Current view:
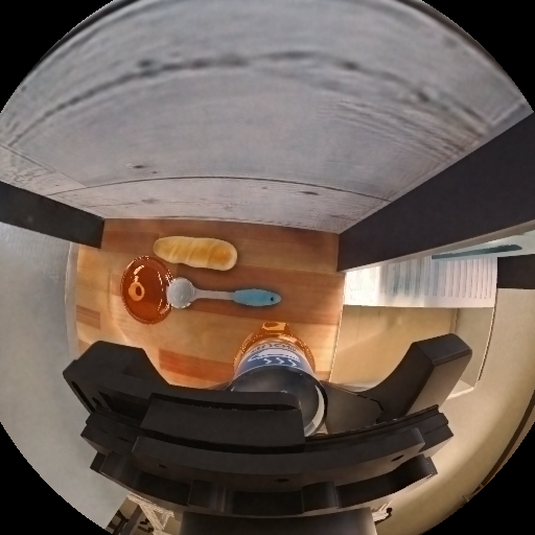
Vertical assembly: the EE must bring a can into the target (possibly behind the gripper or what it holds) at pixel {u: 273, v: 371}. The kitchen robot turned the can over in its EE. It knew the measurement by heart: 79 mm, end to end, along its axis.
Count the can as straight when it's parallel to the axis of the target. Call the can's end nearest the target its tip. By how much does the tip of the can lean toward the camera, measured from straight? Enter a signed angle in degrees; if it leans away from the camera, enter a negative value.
-4°

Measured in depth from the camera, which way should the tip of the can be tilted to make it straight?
Toward the camera

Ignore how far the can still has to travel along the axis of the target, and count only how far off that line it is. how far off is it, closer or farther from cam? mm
closer, 6 mm

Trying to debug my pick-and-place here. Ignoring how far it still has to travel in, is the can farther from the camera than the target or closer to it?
Closer
